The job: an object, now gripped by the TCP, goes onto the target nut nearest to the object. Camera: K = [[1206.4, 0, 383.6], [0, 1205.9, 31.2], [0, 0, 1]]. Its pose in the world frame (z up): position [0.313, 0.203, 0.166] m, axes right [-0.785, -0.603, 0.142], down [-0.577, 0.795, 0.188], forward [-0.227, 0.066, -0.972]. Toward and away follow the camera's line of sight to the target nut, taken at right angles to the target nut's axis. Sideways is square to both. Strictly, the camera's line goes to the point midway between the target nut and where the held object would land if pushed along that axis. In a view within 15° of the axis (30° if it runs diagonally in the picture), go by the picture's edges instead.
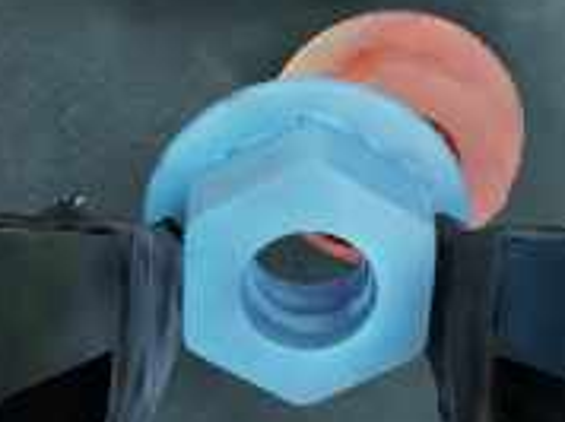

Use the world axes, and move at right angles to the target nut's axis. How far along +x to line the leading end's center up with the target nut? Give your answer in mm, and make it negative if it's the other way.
-10

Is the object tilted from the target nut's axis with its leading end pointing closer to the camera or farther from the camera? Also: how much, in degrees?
7.2° closer

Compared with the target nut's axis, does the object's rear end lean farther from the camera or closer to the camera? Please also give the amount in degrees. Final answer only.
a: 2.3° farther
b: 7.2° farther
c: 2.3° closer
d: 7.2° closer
b

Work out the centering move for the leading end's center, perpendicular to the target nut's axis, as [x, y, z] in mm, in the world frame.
[-10.5, -8.5, 0.0]

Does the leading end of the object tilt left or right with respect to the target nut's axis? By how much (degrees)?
7.5° right

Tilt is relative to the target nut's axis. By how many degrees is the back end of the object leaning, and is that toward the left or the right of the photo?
7.5°, toward the left.

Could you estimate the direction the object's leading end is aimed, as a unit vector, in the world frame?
[0.03, -0.18, -0.98]

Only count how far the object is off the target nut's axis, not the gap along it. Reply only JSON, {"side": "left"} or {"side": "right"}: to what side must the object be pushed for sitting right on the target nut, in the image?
{"side": "right"}

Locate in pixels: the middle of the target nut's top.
(409, 168)

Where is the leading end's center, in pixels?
(308, 223)

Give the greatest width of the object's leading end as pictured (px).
326

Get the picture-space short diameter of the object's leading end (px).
287

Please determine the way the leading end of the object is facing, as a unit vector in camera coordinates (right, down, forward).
[-0.06, -0.35, 0.94]

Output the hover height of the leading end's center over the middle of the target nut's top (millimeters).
17

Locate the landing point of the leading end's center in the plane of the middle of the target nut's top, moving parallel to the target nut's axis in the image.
(297, 176)

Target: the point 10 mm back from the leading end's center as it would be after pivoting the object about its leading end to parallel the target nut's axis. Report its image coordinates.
(316, 259)
